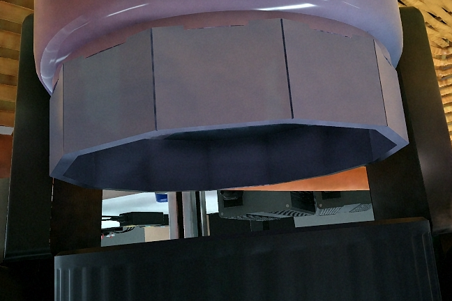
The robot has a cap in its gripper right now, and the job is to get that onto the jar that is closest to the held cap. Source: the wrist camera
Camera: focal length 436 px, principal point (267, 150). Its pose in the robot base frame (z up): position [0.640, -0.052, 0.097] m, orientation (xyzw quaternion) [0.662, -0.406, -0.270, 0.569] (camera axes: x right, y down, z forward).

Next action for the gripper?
Shift the cap 0.7 mm left and 7.9 mm toward the camera. Then push it straight on.
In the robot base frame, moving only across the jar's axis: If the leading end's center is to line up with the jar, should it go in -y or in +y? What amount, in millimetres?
+y, 4.5 mm
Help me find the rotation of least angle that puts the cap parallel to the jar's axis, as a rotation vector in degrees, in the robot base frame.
[0, 1, 0]
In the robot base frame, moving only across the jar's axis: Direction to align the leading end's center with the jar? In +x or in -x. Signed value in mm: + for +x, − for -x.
6.6
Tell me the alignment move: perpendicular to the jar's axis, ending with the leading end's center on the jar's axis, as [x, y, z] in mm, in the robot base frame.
[6.6, 4.5, 0.0]
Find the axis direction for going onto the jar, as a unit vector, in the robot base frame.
[0.00, 0.00, -1.00]
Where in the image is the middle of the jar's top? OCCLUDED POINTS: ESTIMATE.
(235, 168)
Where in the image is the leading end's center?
(246, 234)
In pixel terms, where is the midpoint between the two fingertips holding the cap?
(224, 31)
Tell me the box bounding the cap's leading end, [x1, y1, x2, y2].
[54, 216, 428, 252]
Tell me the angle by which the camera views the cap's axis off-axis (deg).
89°
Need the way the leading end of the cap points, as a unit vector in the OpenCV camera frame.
[-0.09, -0.98, 0.19]
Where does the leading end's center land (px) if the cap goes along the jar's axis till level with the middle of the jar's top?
(241, 176)
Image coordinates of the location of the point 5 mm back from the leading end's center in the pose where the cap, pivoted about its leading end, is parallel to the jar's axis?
(249, 268)
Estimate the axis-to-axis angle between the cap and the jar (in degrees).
1°
